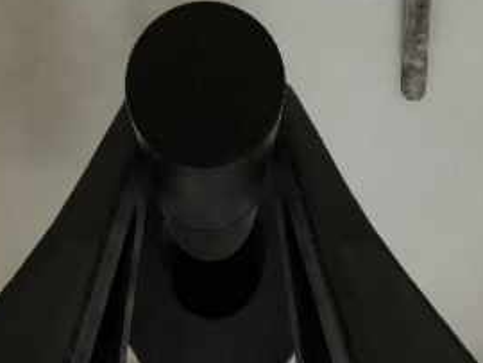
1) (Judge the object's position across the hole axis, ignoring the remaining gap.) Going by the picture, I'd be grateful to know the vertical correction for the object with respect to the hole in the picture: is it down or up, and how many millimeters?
Down, 8 mm
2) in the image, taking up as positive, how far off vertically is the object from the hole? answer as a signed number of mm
+8 mm
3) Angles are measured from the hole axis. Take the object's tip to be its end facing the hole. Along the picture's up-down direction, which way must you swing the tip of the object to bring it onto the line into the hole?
Downward
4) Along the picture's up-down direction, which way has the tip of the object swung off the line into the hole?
Upward
